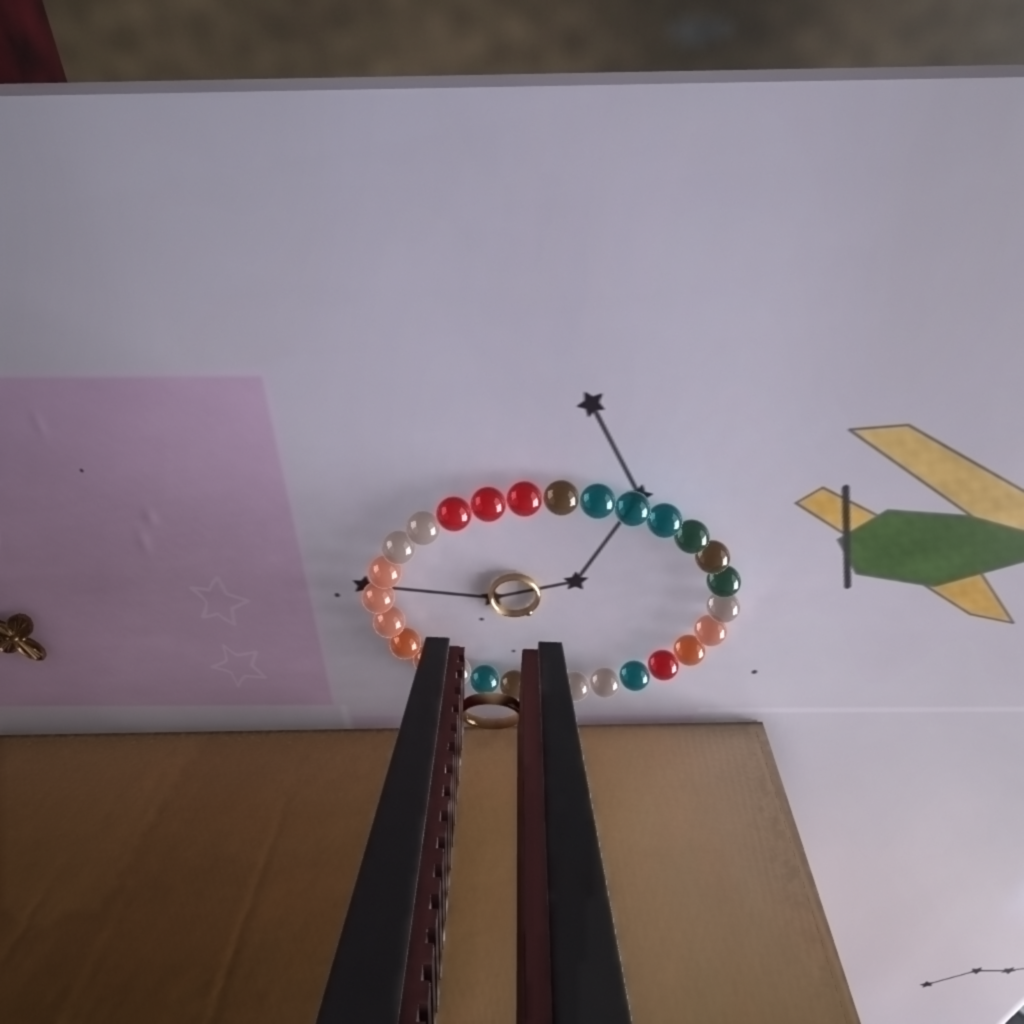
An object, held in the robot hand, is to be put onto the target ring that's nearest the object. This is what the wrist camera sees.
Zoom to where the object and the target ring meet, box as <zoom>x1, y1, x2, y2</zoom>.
<zoom>380, 530, 620, 770</zoom>
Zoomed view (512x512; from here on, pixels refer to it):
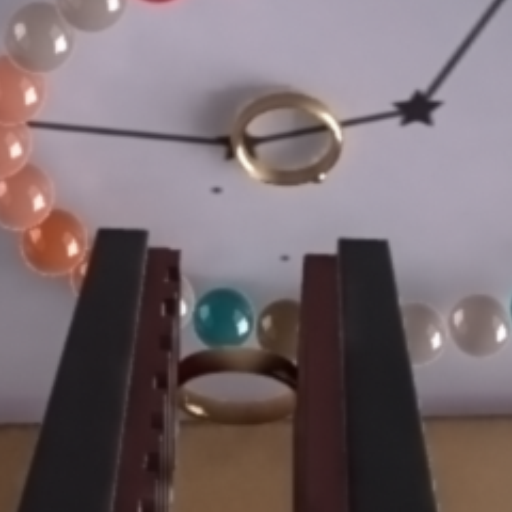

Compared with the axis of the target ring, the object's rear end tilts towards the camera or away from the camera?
Away

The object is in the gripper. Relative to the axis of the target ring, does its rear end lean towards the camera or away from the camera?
Away

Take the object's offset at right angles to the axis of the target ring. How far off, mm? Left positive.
5 mm

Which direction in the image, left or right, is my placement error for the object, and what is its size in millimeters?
Left, 5 mm
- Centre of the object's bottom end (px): (234, 375)
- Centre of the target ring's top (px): (289, 149)
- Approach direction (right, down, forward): [0.00, -0.54, 0.84]
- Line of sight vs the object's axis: 65°
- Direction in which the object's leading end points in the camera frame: [0.02, -0.75, 0.66]
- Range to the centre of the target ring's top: 16.1 cm
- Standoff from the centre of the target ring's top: 33 mm
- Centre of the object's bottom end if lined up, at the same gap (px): (291, 377)
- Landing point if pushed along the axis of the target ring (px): (241, 147)
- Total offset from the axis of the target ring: 5 mm
